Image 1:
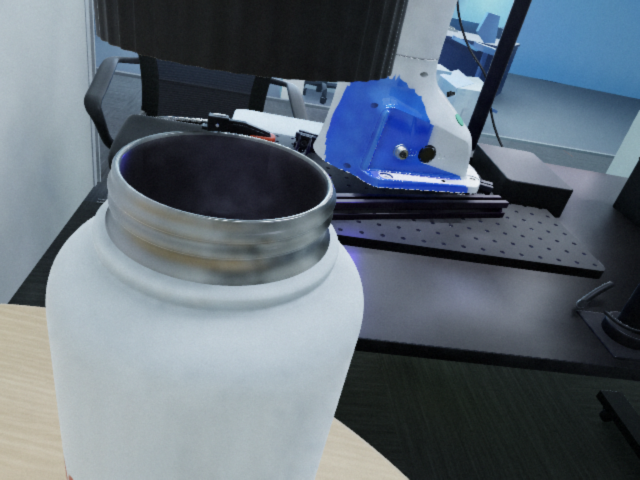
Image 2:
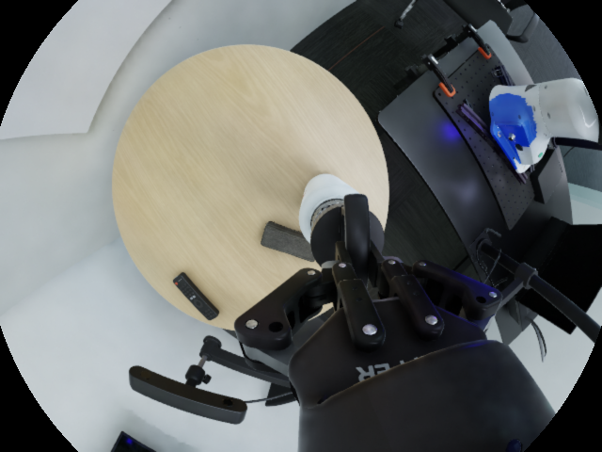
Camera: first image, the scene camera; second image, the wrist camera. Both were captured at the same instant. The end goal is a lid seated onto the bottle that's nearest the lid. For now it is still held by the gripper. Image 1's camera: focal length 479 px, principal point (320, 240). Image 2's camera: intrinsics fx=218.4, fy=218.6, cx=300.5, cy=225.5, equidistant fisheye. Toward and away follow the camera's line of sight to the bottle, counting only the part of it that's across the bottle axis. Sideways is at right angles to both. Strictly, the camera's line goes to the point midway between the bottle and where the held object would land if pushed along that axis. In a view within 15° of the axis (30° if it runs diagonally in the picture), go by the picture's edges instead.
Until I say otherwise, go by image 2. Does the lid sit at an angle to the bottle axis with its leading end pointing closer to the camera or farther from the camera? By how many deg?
3° farther
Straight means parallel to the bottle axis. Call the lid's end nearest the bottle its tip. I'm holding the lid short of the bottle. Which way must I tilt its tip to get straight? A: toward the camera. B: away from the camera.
A
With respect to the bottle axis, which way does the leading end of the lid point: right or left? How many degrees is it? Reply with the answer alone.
2° left
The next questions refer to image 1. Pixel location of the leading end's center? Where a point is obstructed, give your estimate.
(251, 50)
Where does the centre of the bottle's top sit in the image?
(229, 168)
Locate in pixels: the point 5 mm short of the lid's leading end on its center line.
(253, 28)
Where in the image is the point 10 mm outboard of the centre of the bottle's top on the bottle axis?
(232, 132)
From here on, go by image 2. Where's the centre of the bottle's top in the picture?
(337, 227)
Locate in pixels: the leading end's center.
(345, 236)
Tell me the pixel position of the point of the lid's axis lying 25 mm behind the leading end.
(349, 244)
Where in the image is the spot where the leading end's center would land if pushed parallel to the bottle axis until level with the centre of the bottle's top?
(341, 227)
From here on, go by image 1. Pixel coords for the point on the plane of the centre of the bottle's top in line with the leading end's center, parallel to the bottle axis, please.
(238, 164)
